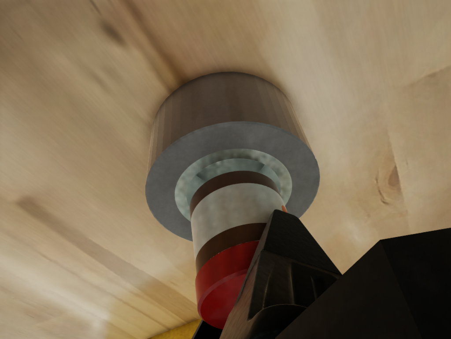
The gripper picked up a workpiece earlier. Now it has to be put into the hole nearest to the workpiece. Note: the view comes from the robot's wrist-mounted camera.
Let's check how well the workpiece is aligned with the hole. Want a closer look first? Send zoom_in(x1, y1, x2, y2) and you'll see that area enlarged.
zoom_in(150, 120, 320, 290)
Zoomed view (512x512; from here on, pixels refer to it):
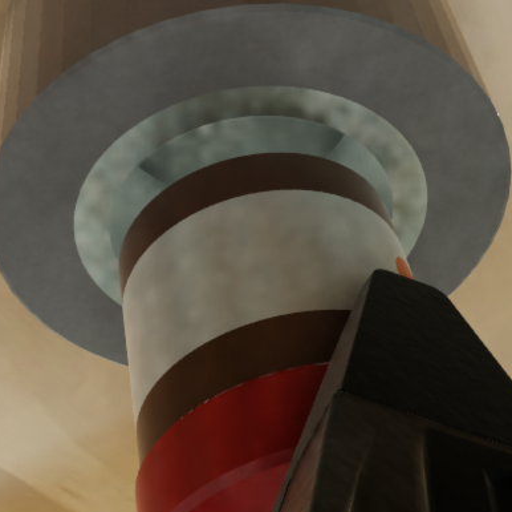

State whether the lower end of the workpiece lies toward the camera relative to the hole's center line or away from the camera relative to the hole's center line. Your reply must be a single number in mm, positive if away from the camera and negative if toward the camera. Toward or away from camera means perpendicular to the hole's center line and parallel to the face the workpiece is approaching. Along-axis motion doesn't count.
-0.4

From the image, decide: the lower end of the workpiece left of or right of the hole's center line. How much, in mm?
Left, 0.2 mm

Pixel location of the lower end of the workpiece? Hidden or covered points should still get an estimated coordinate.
(254, 248)

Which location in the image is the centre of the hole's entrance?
(252, 224)

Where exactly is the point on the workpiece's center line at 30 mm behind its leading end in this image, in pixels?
(292, 403)

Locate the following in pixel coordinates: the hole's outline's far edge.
(265, 314)

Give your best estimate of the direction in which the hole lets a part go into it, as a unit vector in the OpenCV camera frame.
[-0.09, -0.67, 0.74]

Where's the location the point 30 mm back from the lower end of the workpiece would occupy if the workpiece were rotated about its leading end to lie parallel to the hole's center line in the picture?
(278, 406)

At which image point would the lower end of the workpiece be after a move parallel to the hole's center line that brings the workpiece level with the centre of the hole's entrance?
(250, 223)
